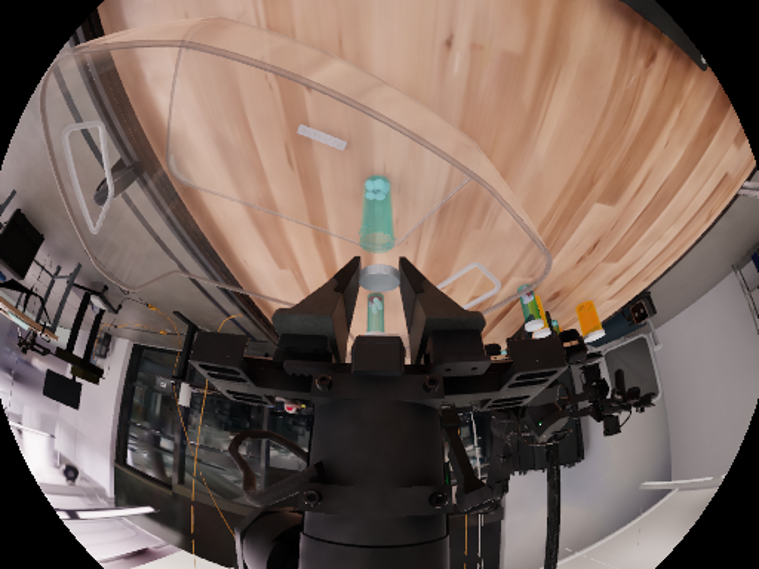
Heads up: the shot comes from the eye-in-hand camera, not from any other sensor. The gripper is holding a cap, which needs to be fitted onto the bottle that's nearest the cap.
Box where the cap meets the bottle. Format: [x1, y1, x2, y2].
[280, 200, 430, 350]
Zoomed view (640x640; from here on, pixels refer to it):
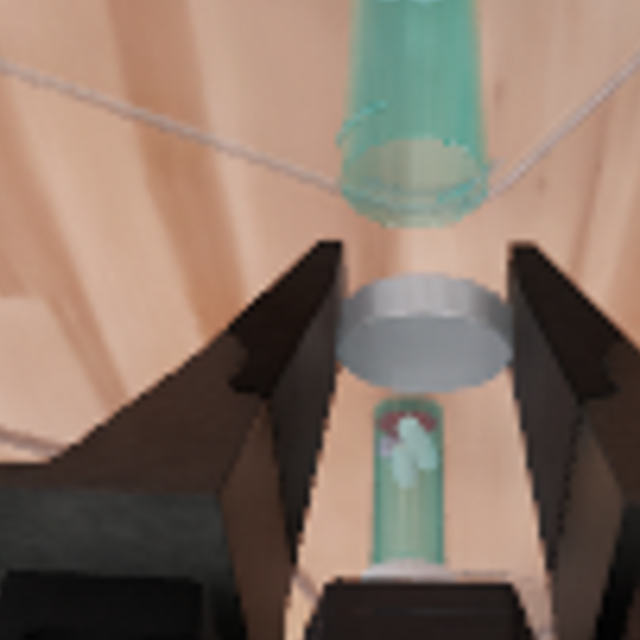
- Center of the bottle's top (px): x=414, y=185
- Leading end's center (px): x=425, y=317
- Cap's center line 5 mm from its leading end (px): x=425, y=347
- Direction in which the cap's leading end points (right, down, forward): [0.01, -0.89, 0.46]
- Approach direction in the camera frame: [-0.01, -0.86, 0.52]
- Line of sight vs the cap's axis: 61 deg
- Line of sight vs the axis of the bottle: 50 deg
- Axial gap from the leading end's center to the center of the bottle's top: 16.4 mm
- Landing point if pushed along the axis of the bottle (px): x=424, y=231
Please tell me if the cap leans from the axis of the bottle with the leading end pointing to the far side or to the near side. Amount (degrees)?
Near side, 4 deg
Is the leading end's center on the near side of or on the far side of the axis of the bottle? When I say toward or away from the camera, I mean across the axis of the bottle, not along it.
Far side
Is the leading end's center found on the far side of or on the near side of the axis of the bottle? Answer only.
Far side
